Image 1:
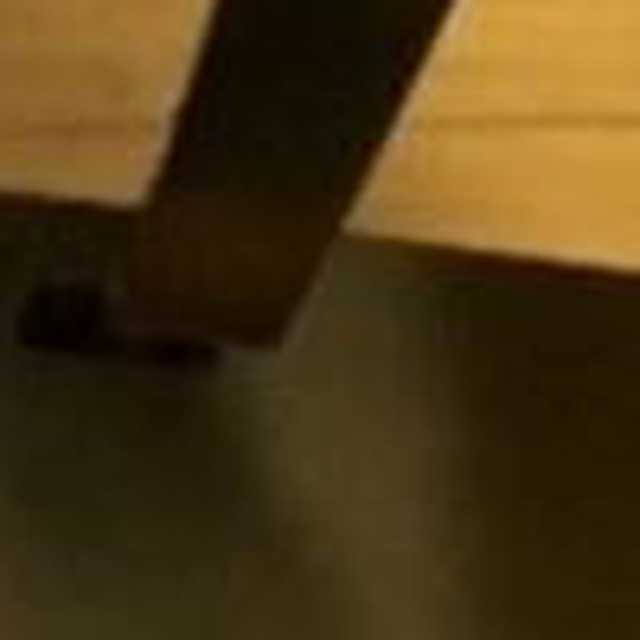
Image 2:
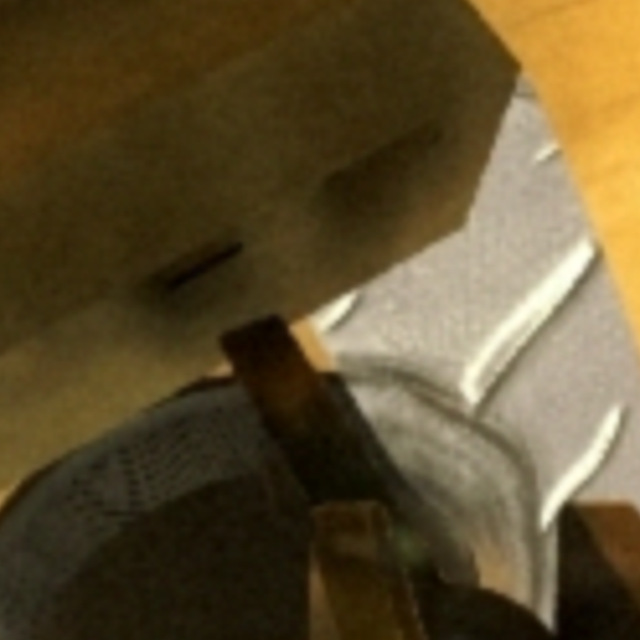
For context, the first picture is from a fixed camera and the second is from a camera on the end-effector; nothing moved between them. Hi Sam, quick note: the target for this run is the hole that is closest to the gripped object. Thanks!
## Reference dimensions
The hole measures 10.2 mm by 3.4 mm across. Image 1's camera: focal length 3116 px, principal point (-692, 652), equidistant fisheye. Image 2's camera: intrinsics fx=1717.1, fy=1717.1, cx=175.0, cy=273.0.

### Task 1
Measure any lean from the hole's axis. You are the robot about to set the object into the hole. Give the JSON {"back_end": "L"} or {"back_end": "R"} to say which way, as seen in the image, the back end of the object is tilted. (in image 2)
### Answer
{"back_end": "L"}
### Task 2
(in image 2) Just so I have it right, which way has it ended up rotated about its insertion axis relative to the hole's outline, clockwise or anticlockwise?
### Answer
Clockwise
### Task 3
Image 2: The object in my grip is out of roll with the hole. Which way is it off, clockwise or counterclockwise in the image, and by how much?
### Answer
Clockwise, by 6°.
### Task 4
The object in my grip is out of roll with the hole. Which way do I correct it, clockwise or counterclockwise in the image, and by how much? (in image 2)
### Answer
Counterclockwise, by 6°.
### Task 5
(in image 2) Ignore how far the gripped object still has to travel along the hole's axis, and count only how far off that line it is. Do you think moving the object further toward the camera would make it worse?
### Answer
No
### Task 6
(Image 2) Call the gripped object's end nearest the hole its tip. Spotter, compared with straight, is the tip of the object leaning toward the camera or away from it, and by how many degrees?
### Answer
Away from the camera, 12°
